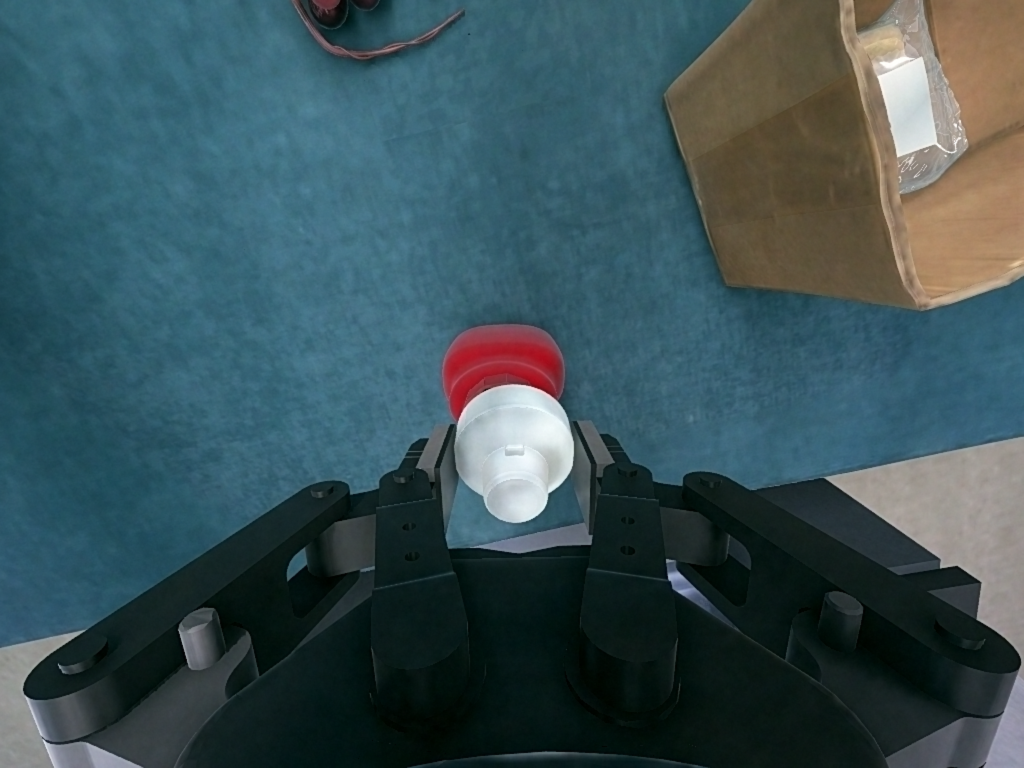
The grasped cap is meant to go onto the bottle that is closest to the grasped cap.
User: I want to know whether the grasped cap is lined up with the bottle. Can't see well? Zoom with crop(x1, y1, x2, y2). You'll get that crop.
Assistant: crop(400, 330, 610, 540)
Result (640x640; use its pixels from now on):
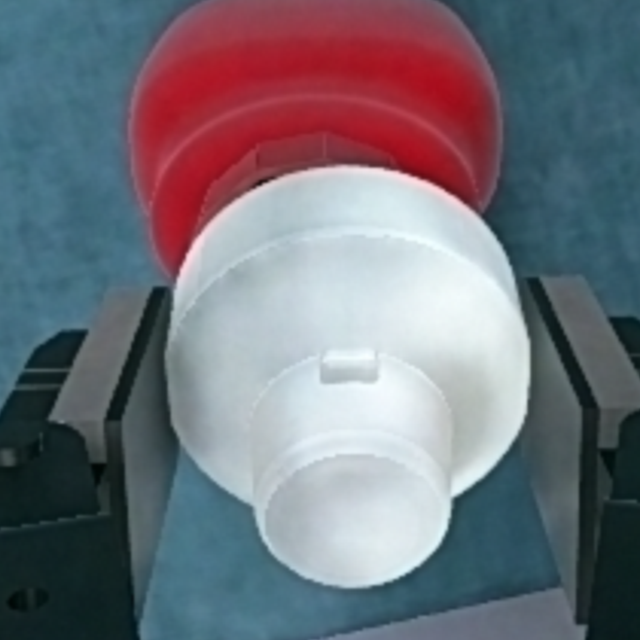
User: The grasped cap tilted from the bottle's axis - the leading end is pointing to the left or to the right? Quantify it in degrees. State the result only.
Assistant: 0.0°
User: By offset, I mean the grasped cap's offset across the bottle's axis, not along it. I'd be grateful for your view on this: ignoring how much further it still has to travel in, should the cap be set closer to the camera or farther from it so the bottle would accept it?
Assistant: farther
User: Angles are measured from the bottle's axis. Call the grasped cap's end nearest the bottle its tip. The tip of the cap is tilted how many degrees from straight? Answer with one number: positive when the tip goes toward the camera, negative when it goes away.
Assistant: +12.3°
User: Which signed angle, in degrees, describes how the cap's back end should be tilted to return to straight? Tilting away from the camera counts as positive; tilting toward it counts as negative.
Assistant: -12.3°
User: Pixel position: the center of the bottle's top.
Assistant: x=315, y=286
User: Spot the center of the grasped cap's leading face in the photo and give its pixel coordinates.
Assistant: x=345, y=313
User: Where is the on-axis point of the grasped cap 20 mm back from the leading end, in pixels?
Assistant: x=349, y=420
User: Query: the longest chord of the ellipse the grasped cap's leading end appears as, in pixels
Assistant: 342
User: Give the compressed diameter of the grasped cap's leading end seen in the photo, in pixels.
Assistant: 282
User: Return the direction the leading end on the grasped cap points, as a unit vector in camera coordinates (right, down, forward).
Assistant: [-0.02, -0.48, 0.88]
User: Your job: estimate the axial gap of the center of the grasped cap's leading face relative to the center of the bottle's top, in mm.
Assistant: 17
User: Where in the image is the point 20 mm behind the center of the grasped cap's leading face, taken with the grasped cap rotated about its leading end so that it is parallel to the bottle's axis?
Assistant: x=349, y=386
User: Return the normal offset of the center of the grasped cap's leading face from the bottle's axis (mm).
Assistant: 5
